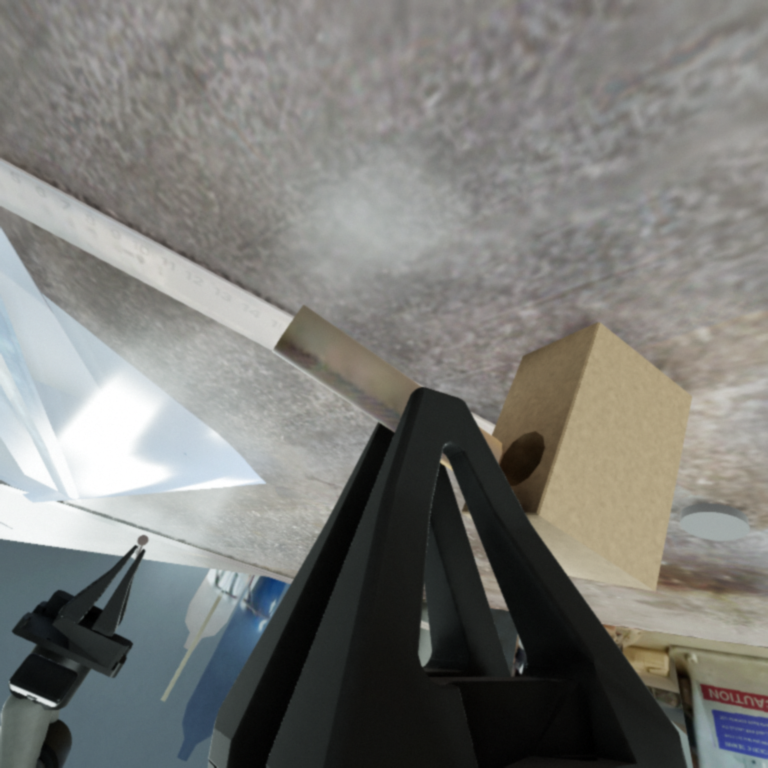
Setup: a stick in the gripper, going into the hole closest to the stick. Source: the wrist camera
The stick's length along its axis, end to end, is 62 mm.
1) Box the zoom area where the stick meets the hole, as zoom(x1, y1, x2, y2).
zoom(310, 290, 630, 610)
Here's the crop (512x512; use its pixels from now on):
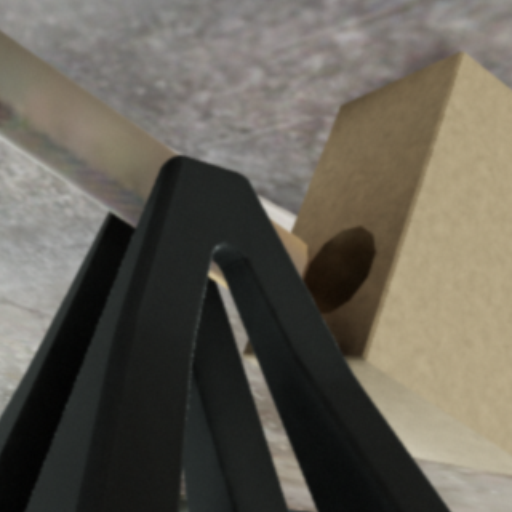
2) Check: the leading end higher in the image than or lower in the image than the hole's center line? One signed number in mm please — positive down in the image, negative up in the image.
5.8
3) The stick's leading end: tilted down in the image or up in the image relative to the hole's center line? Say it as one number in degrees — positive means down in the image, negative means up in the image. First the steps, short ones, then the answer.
Leading end at [279, 274]
50 mm back along its center line: [31, 107]
If it were straight, that would be at [30, 108]
The difference has a component of 1.9 px up in the image
At about 6.5 px/mm, that's 1.9 / 6.5 = 0.3 mm
Its back end leans asin(0.3 / 50) = 0° that way
Final answer: 0
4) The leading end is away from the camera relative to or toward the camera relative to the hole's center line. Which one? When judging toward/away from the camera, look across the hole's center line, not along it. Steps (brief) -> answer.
Leading end at [279, 274], hole at [336, 270]
Gap along the axis ≈ 5.0 mm
Pushed straight in, it lands at [301, 289]
Its miss has a component of 18.5 px away from the camera
Scale that way ≈ 3.2 px/mm
Offset = 18.5 / 3.2 = 5.8 mm
Final answer: Away
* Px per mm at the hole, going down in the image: 6.2
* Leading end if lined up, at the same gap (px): [313, 254]
